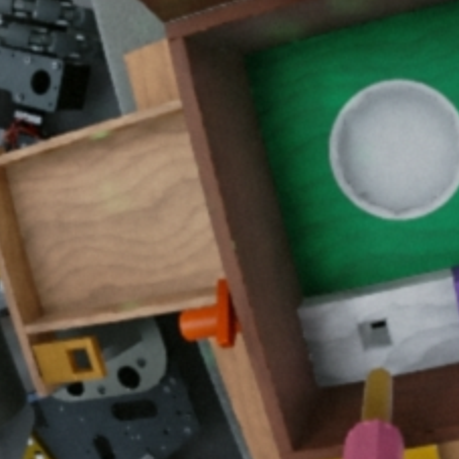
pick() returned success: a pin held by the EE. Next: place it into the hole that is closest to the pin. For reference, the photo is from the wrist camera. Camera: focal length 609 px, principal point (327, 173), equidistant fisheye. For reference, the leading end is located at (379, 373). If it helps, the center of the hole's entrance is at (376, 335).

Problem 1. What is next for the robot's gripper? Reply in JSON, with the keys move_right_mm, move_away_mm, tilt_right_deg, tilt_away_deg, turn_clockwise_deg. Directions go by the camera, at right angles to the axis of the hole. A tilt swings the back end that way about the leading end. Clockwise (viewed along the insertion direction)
{"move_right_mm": -2.7, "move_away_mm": -2.2, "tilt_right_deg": -3, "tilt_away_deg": -5, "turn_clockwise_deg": 0}

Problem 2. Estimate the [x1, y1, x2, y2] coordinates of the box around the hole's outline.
[358, 319, 393, 351]

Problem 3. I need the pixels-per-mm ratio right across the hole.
3.6

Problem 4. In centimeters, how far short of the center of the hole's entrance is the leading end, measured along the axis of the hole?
2.00 cm

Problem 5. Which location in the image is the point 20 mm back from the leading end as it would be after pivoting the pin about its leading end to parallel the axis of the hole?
(373, 410)

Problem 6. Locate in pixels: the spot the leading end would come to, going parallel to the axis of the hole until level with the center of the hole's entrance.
(384, 344)
